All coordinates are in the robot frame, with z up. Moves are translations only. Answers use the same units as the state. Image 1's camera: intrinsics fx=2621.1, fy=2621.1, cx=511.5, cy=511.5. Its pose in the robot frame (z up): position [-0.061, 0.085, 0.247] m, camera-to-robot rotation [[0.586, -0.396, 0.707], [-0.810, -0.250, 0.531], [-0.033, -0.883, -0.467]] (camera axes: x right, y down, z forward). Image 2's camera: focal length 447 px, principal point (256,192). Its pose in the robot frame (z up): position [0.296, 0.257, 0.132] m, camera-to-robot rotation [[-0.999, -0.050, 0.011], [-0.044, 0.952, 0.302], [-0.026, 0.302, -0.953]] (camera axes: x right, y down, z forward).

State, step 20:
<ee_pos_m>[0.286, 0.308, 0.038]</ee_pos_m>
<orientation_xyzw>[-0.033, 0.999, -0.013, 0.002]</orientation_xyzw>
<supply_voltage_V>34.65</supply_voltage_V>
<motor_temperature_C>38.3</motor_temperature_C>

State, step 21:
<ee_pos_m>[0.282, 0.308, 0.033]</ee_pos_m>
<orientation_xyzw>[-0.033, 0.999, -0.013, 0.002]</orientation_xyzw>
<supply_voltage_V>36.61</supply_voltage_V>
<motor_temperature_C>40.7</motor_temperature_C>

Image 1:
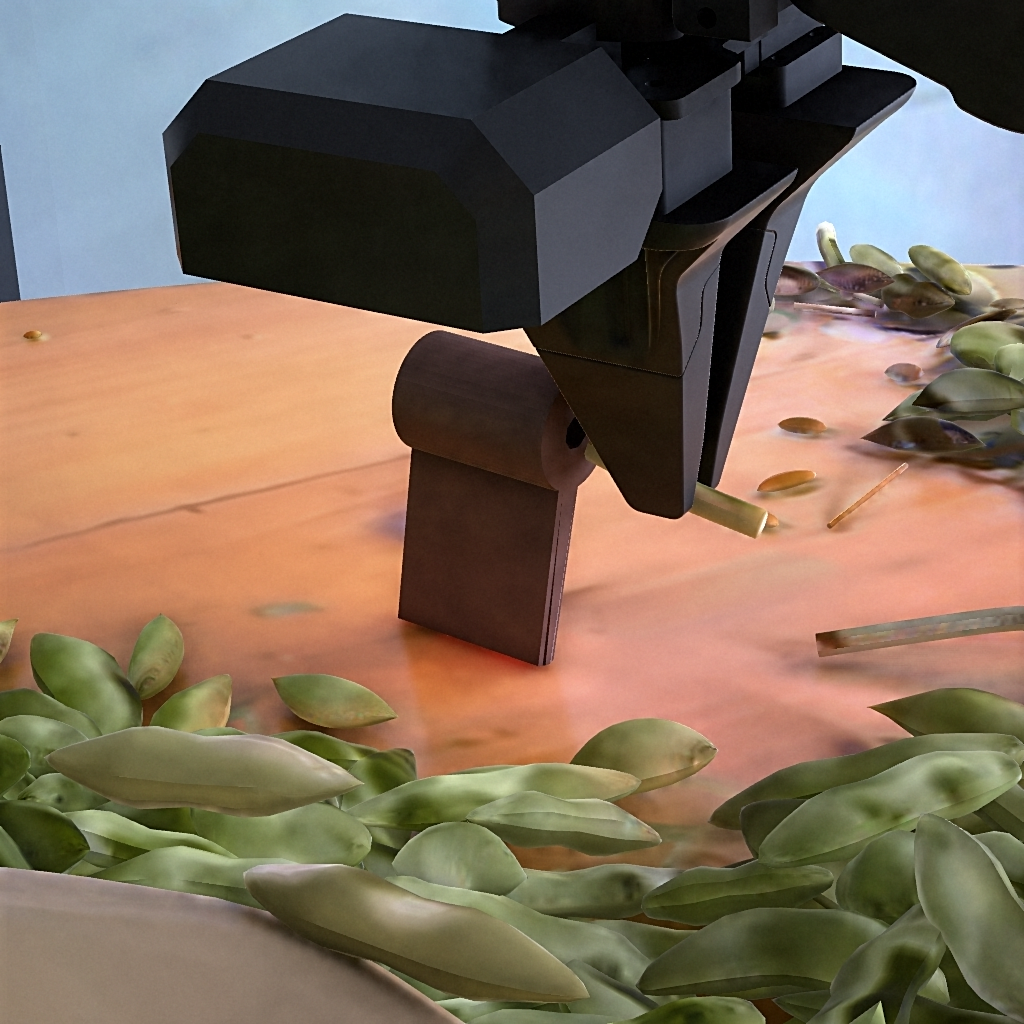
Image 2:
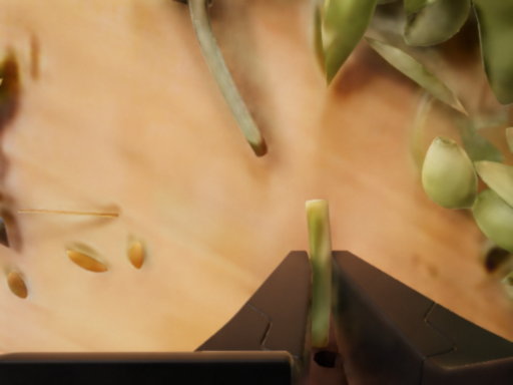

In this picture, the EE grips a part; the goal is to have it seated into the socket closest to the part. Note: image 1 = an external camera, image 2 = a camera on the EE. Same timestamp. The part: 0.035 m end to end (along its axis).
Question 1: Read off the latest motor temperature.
40.7 C
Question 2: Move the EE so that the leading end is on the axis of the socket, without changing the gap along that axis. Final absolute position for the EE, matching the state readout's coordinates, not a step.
[0.280, 0.308, 0.036]
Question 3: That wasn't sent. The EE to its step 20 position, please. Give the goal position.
[0.286, 0.308, 0.038]
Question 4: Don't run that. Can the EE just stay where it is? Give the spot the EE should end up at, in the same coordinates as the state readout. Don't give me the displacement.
[0.282, 0.308, 0.033]
